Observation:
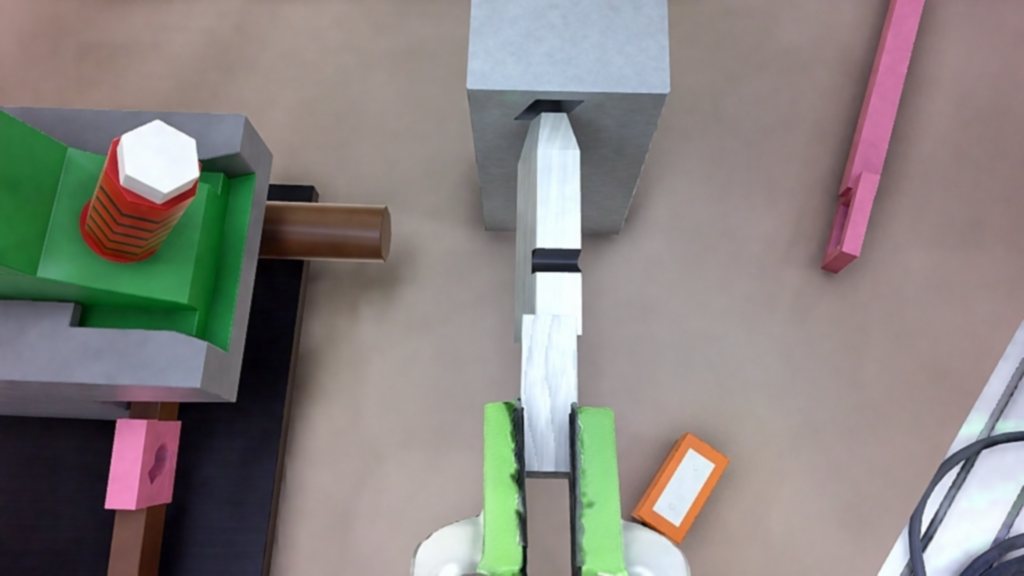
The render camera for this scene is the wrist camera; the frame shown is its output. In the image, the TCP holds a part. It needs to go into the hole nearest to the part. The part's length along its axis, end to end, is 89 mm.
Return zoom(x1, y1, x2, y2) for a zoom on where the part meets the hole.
zoom(440, 50, 730, 340)
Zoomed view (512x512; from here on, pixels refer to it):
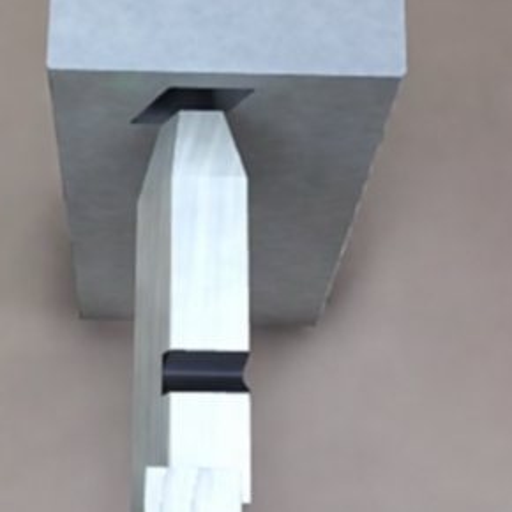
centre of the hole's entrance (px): (191, 106)
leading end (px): (191, 117)
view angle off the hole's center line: 60°
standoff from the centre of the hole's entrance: 0.9 mm
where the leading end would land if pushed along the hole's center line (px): (191, 112)
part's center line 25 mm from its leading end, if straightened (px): (188, 278)
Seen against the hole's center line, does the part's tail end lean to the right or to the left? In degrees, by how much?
right, 1°
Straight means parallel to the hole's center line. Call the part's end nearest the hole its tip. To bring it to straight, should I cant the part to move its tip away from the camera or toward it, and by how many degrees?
Tip toward the camera, 3°
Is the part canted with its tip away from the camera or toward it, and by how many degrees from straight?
Tip away from the camera, 3°
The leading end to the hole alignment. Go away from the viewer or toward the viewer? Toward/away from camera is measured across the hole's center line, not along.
toward
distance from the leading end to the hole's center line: 1.5 mm
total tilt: 3°
